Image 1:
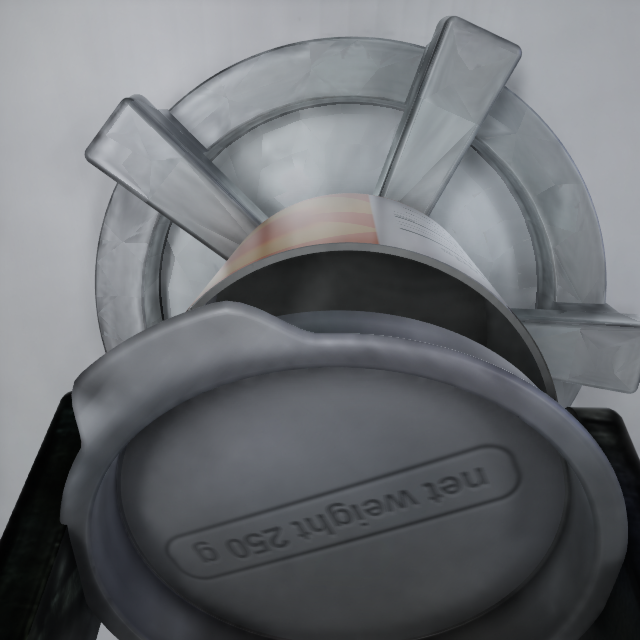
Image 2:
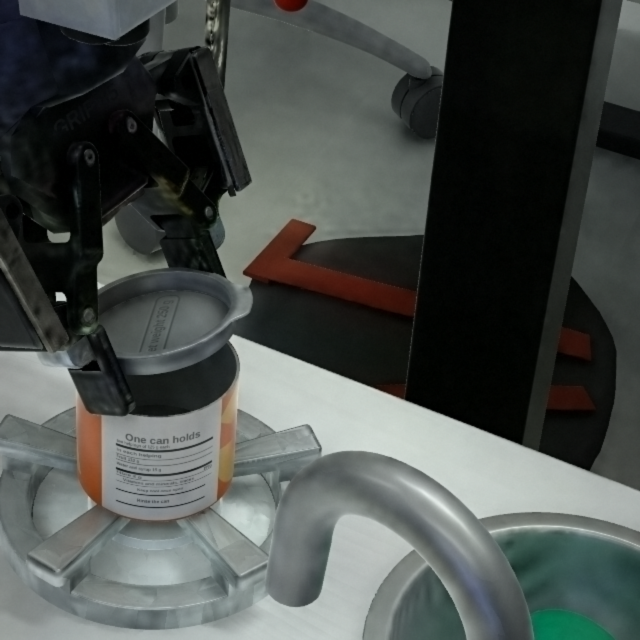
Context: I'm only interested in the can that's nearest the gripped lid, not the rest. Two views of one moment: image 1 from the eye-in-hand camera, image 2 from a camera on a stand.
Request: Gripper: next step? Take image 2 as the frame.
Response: Swing the gripped lid's tail end 11° right and 7° to the near side, pivoting on its leading end. Shift the gripped lid 0.9 mm to the near side. Then guide it straight in.
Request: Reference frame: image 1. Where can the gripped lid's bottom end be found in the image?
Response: (339, 508)
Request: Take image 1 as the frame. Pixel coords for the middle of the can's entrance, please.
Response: (347, 447)
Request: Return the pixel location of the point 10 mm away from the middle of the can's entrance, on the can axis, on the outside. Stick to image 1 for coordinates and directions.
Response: (347, 483)
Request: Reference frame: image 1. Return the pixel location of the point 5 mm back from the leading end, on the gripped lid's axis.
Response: (339, 539)
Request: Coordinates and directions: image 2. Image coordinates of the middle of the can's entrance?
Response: (157, 364)
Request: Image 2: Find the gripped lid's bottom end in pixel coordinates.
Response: (159, 331)
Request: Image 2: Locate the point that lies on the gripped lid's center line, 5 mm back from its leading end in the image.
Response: (157, 320)
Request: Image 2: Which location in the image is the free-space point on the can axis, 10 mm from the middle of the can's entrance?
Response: (158, 344)
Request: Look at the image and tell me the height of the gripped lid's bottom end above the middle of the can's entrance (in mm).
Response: 15.8 mm
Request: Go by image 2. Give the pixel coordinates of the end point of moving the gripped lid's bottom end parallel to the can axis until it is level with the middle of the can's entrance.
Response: (158, 363)
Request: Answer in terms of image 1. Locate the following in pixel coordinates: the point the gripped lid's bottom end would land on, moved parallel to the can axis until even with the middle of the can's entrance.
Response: (341, 448)
